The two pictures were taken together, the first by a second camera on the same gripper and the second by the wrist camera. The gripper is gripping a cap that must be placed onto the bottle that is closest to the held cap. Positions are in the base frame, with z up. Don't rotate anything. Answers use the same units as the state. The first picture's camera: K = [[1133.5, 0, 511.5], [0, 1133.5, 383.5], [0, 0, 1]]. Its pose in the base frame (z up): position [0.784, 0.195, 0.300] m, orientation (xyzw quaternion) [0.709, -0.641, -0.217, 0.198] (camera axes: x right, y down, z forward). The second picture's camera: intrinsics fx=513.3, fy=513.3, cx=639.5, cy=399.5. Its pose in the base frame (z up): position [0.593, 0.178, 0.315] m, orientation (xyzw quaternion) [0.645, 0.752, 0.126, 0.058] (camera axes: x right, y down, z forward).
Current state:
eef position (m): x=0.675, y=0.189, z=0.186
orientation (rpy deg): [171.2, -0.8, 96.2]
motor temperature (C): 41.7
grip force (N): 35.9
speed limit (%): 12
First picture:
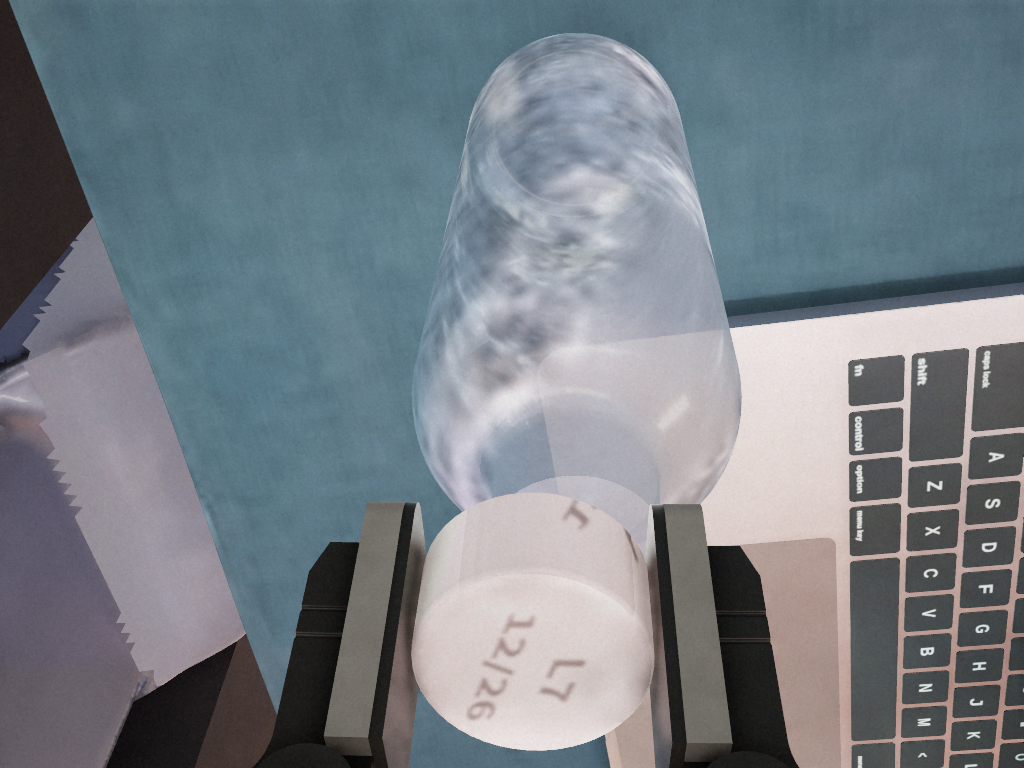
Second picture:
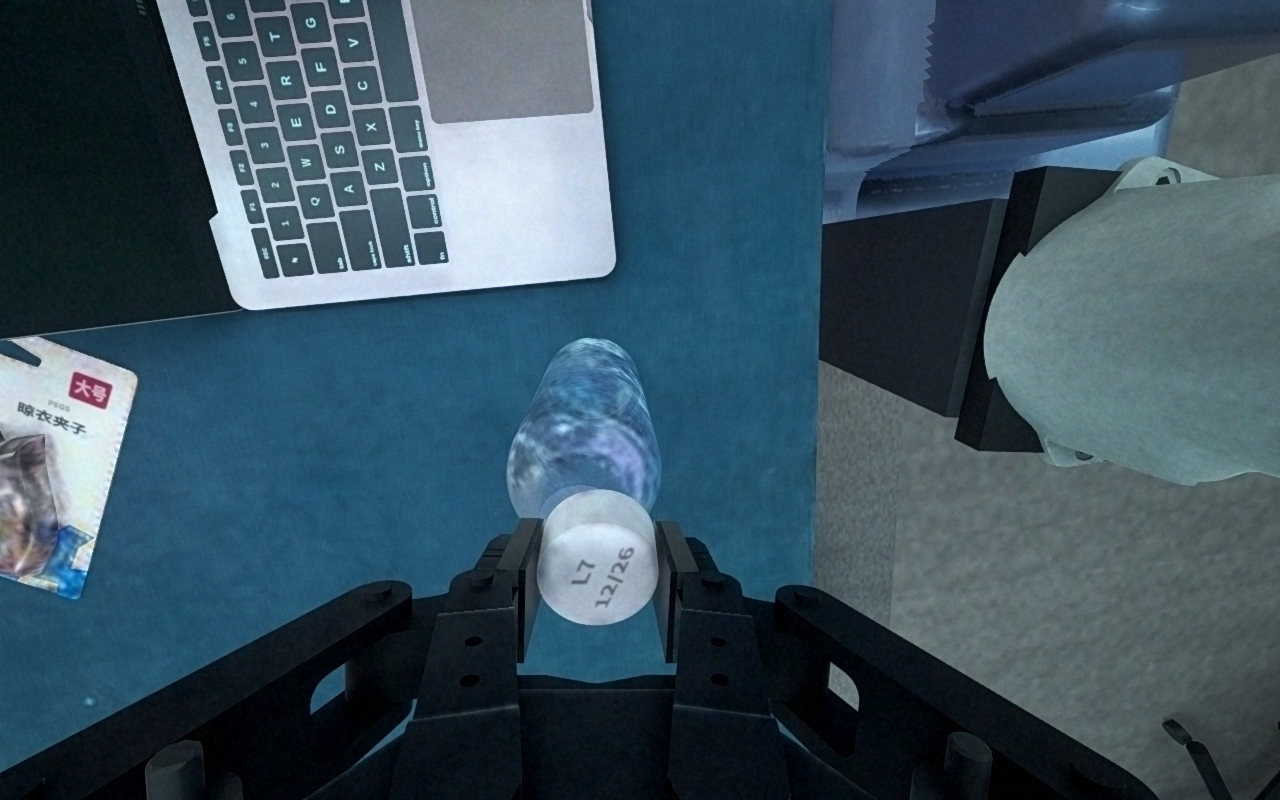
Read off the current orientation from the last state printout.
[171.2, -0.8, 96.2]
